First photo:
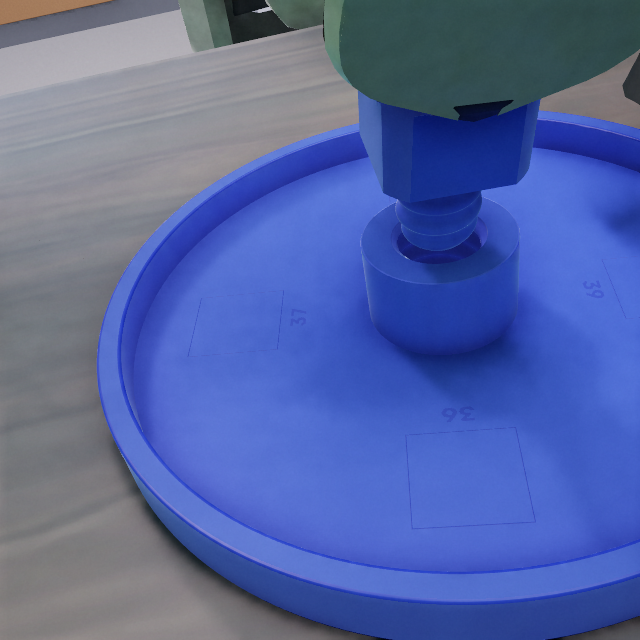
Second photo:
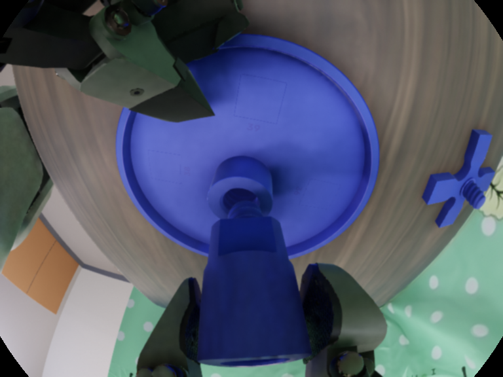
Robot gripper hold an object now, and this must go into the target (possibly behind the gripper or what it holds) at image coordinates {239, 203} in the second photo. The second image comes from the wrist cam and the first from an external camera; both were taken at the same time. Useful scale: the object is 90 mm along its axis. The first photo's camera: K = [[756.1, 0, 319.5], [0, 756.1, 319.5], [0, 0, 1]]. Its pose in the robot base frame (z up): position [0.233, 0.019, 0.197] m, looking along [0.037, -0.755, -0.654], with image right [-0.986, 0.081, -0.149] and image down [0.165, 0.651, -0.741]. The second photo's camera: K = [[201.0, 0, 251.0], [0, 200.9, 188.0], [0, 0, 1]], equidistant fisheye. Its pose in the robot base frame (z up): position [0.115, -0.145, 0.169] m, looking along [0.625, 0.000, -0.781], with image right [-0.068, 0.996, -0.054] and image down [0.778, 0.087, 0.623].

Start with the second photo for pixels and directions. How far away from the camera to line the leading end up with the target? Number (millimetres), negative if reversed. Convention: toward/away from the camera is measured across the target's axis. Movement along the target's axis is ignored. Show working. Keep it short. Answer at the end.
The second photo: leading end at x=245, y=210, target at x=239, y=203
The first photo: leading end at x=434, y=232, target at x=440, y=234
Let g be the gap along the axis, d the offset away from the second photo's camera, and s the offset to the right in the second photo
s ≈ 4.0 mm
In the second photo it looks 3.9 mm out along the axis: 0.69 g + 0.73 d - 0.02 s = 3.9
In the first photo it looks -1.3 mm across the axis (right is positive): -0.99 d + 0.11 s = -1.3
Solving: g = 3.9 mm, d = 1.8 mm
Answer: -1.8
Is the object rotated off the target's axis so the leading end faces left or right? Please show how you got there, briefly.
Leading end at x=245, y=210
50 mm back along its center line: x=249, y=278
If it were straight, that would be at x=237, y=281
The difference has a component of 11.0 px right
At about 2.09 px/mm, that's 11.0 / 2.09 = 5.3 mm
Its rear end leans asin(5.3 / 50) = 6° that way, so its leading end points left
Answer: left
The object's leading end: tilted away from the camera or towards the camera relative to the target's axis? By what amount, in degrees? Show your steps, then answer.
Leading end at x=245, y=210
50 mm back along its center line: x=249, y=278
If it were straight, that would be at x=237, y=281
The difference has a component of 3.3 px towards the camera
At about 0.86 px/mm, that's 3.3 / 0.86 = 3.8 mm
Its rear end leans asin(3.8 / 50) = 4° that way, so its leading end points away from the camera
Answer: away, 4 degrees
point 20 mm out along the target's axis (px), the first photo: x=436, y=171
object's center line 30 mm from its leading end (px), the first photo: x=440, y=136
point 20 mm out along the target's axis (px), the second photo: x=236, y=226
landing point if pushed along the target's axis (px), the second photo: x=245, y=206
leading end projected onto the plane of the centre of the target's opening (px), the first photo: x=435, y=243
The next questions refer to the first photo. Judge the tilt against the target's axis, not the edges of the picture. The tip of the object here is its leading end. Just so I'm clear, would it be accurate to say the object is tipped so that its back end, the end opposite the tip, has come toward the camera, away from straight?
Yes
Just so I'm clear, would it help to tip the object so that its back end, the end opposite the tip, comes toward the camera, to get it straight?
No
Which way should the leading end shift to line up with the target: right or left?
right
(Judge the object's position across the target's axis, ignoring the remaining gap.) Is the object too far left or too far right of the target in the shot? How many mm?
Left, 1.3 mm
